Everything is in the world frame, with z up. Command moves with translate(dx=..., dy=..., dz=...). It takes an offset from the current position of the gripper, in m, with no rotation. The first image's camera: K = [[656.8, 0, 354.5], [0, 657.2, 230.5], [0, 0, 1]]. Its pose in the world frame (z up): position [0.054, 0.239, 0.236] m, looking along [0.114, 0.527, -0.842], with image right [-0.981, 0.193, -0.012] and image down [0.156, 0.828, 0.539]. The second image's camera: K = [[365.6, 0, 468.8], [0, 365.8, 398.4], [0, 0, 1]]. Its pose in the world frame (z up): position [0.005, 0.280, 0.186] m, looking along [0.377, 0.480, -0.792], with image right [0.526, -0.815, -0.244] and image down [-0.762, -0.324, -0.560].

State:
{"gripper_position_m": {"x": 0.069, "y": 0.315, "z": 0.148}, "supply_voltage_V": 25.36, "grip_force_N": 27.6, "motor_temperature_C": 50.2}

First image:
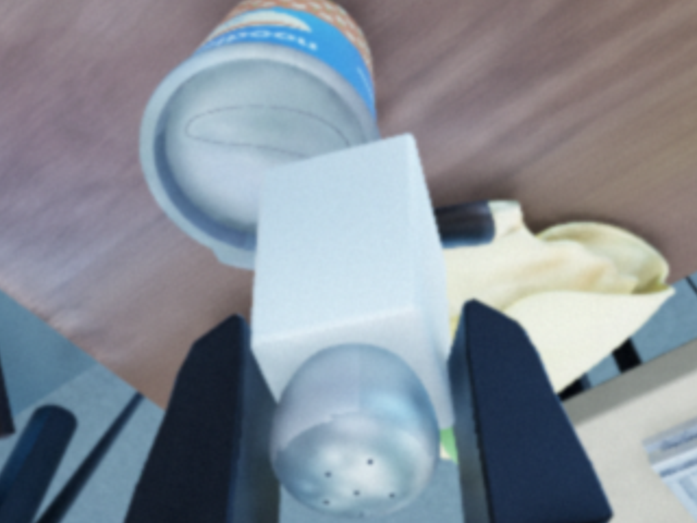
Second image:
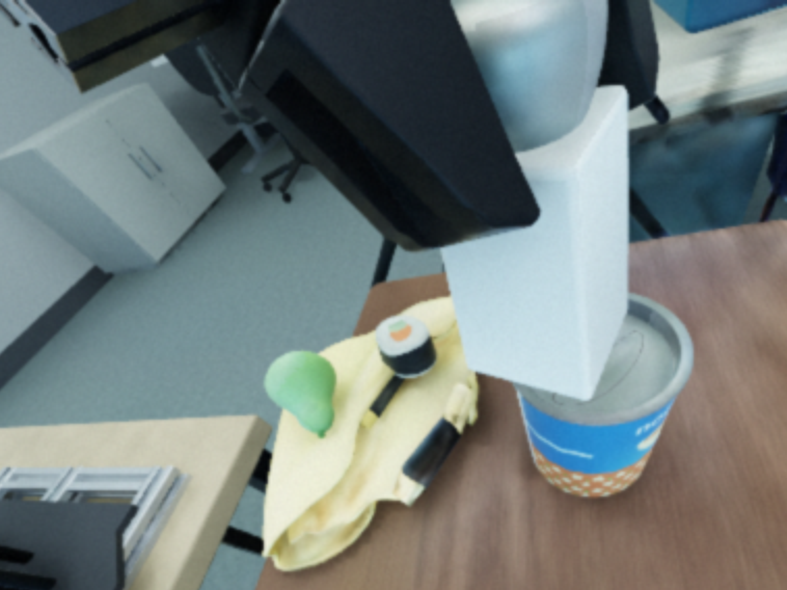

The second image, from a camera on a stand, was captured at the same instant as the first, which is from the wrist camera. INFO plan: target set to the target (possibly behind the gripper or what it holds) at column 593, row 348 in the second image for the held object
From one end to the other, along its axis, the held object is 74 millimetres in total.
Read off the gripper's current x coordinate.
0.069 m

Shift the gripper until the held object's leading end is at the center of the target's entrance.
translate(dx=0.026, dy=-0.004, dz=-0.030)
